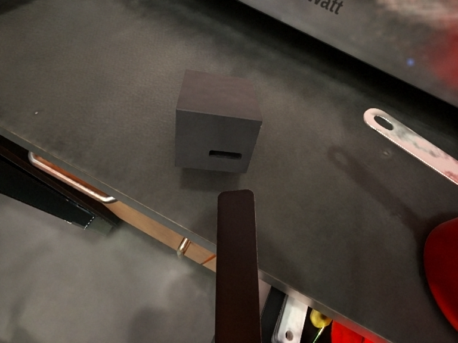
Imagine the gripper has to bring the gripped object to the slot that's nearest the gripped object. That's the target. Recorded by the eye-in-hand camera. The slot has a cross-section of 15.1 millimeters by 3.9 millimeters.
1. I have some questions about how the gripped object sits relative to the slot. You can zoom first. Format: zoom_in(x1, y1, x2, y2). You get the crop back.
zoom_in(60, 63, 340, 343)
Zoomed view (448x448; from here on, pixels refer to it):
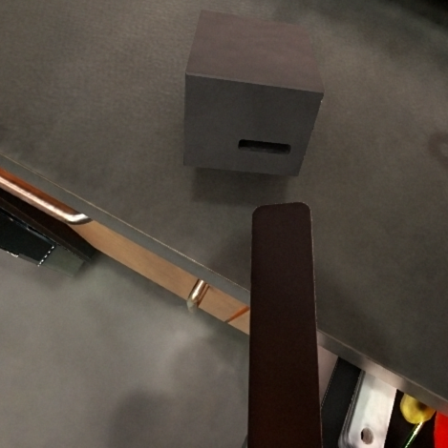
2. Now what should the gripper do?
Swing the gripped object's rear end 3 deg to the right, pivoting on its leading end. Roll it 18 deg clockwise, as seen from its rear end. Shift the gripped object 0.31 cm to the left and 0.08 cm further from the camera. Then slide it straight in.
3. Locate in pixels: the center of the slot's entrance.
(264, 147)
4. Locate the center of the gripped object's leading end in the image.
(281, 205)
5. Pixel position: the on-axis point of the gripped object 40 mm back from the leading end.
(284, 393)
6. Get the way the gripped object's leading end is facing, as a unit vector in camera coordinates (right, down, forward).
[0.01, -0.67, 0.74]
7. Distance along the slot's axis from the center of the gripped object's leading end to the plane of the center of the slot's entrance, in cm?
2.33 cm
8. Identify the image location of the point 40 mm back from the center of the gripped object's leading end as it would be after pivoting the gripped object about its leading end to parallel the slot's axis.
(298, 394)
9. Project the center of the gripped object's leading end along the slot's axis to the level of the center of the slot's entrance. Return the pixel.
(275, 144)
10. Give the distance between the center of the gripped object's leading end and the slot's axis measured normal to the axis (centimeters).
0.32 cm
